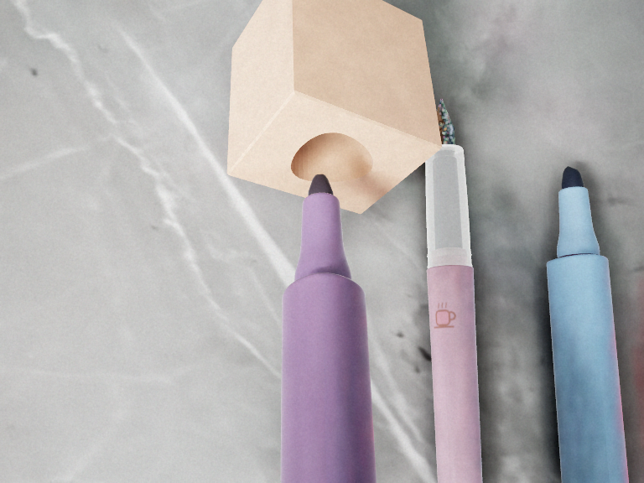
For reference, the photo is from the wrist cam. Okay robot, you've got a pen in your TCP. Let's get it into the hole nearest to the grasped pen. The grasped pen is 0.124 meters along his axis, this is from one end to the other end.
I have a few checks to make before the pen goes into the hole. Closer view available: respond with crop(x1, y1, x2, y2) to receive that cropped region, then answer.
crop(130, 40, 510, 420)
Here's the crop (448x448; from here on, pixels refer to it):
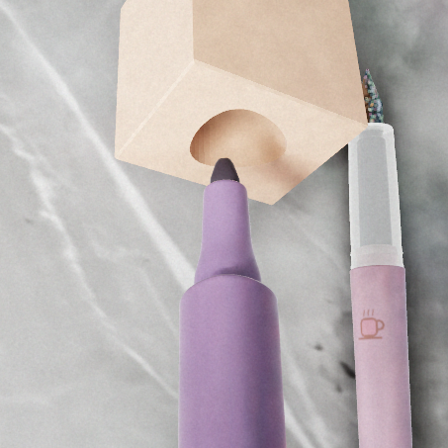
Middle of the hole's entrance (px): (238, 142)
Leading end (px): (224, 156)
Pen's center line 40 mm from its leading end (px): (230, 381)
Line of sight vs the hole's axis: 54.0°
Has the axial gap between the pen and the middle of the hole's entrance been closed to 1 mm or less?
No
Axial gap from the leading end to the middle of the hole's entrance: 5.7 mm
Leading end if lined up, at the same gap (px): (239, 168)
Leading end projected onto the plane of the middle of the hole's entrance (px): (223, 130)
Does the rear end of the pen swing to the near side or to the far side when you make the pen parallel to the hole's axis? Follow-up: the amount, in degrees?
Near side, 0.4°
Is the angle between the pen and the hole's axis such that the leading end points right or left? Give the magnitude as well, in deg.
Right, 0.8°
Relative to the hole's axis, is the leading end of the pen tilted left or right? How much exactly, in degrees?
Right, 0.8°
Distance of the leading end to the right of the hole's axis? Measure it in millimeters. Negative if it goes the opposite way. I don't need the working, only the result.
-2.5
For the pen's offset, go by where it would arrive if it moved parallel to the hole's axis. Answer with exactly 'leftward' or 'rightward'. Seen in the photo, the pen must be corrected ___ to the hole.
rightward
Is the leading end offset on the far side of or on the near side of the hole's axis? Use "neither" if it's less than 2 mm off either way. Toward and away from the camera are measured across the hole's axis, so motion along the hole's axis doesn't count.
Near side
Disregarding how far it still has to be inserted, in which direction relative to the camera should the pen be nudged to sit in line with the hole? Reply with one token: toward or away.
away
